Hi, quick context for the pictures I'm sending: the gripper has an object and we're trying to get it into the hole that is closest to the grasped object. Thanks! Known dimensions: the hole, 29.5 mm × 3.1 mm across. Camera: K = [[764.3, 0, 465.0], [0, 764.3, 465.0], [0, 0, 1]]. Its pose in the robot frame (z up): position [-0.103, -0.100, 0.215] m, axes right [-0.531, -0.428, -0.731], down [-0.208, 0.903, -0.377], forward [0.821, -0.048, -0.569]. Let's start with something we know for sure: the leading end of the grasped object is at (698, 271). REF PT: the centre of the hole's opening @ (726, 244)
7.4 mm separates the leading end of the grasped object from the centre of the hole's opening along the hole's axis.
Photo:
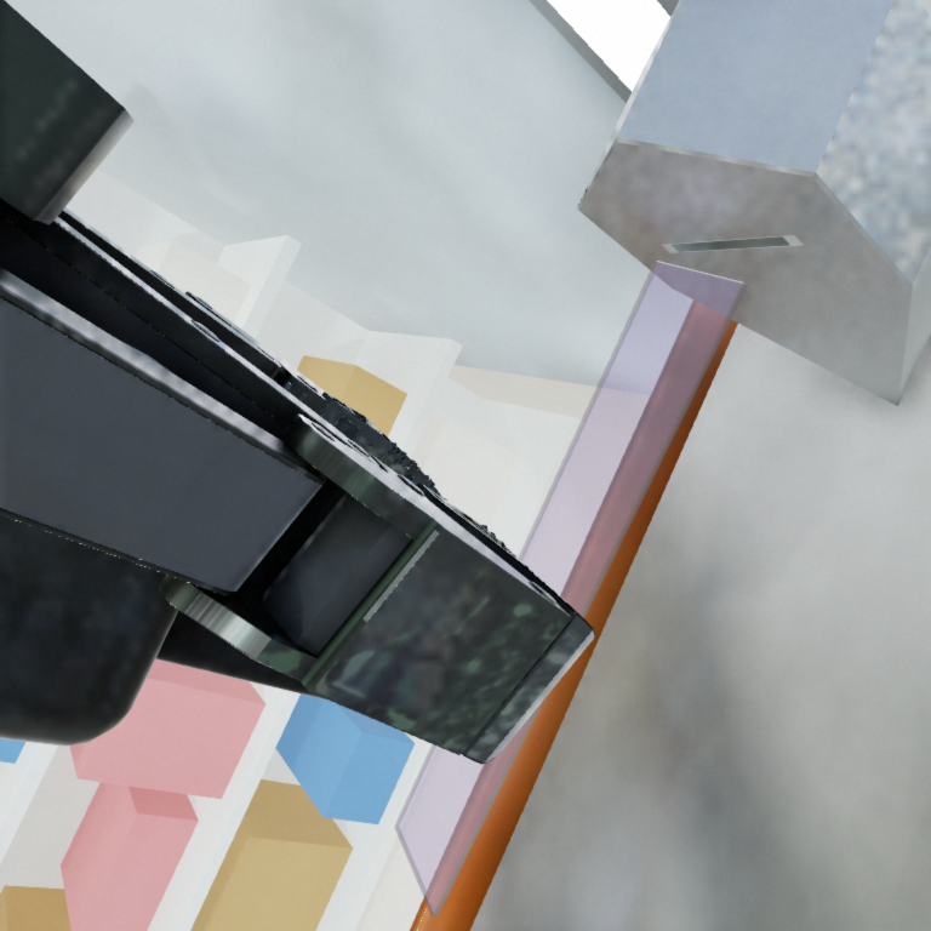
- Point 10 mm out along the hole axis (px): (706, 287)
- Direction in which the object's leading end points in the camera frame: [0.39, -0.90, -0.22]
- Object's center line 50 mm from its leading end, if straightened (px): (598, 487)
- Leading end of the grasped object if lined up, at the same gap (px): (711, 276)
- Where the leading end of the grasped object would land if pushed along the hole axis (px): (713, 240)

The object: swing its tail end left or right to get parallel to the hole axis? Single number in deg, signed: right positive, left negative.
0.7

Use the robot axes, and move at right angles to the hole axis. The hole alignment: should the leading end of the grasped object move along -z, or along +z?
-z

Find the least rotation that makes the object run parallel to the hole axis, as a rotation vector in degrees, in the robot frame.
[10, 0, 11]

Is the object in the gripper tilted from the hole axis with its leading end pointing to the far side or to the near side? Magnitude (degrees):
Near side, 15.5°

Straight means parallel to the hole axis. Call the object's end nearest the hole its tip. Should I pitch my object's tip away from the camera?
Yes.

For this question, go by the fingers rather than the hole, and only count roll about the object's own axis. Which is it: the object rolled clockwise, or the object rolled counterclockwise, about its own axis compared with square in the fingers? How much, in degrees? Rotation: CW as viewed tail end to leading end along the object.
Counterclockwise, 5.8°
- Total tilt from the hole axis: 15.5°
